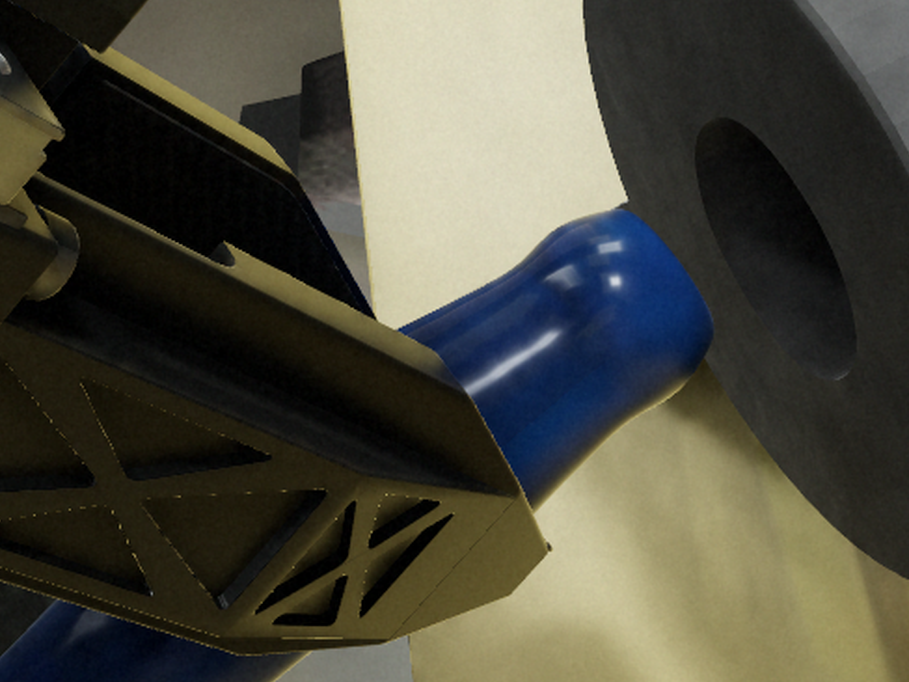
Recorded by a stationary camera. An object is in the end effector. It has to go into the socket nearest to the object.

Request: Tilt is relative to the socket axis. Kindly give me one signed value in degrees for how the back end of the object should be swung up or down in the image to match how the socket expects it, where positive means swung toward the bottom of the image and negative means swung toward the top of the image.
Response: -9°
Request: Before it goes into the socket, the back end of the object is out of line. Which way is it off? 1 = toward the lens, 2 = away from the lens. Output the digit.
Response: 2
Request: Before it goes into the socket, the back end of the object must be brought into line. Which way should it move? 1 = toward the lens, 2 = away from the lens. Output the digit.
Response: 1
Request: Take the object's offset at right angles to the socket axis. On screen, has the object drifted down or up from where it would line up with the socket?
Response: Up
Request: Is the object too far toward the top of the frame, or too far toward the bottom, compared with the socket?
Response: Too far toward the top
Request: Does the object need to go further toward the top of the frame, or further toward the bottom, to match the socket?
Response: Further toward the bottom
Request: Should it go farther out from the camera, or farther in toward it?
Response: Farther out from the camera, 2.9 mm.
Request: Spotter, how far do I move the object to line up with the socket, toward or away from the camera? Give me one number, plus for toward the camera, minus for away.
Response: -2.9 mm
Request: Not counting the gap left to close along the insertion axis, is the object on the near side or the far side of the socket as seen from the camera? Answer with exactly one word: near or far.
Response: near
